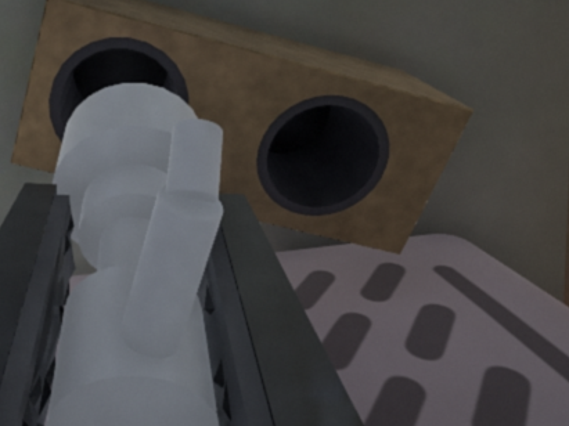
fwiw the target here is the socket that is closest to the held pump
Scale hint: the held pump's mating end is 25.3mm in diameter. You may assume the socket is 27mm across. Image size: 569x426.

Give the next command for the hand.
Swing the held pump's back end 5° toward the camera, pivoting on its leading end. Move the held pump 2.9 mm left and 2.1 mm away from the camera. Then guide it straight in.
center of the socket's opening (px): (119, 106)
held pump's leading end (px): (133, 145)
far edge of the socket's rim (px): (119, 161)
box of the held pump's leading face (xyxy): [63, 80, 204, 204]
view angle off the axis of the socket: 20°
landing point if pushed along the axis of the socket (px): (131, 98)
